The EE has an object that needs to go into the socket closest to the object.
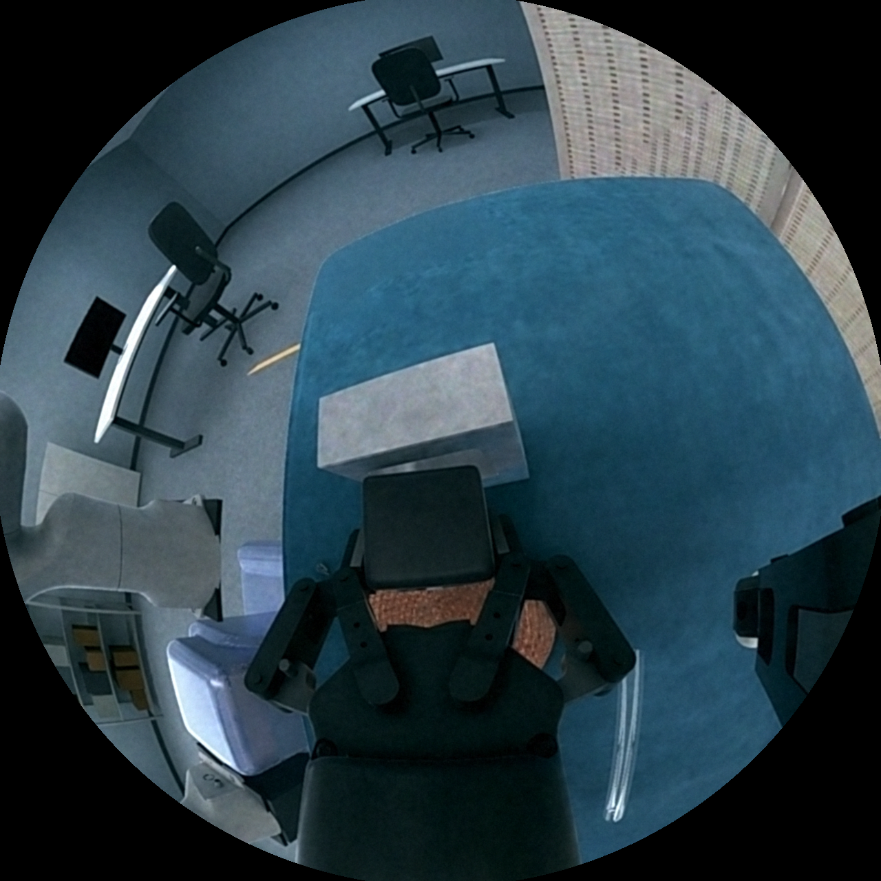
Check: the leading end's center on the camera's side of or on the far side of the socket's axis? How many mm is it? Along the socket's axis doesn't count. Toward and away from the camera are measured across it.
Hard to tell from this view: somewhere between 7.0 mm to the camera's side and 3.0 mm to the far side. A closer look or another angle would help.

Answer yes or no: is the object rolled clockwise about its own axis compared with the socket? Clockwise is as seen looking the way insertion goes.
Yes

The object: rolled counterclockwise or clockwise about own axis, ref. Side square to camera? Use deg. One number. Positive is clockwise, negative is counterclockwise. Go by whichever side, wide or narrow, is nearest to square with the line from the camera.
-5

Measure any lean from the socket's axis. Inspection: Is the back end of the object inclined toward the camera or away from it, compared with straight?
The back end is inclined 7° toward the camera.

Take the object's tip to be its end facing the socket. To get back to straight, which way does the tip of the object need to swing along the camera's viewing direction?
Toward the camera

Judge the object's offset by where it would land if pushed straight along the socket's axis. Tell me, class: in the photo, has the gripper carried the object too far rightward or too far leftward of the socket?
It has carried it too far leftward.

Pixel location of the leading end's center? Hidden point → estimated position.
(425, 487)

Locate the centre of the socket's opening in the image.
(440, 474)

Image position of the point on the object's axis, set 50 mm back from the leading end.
(435, 576)

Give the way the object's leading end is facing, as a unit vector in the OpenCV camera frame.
[-0.12, -0.89, 0.45]

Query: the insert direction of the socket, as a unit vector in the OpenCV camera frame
[-0.12, -0.93, 0.34]

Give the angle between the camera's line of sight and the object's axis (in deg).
72 deg

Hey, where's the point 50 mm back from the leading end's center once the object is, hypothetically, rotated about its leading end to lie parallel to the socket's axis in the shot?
(436, 576)

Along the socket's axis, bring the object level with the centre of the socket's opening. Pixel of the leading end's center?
(424, 476)

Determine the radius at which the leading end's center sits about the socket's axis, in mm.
9.0 mm
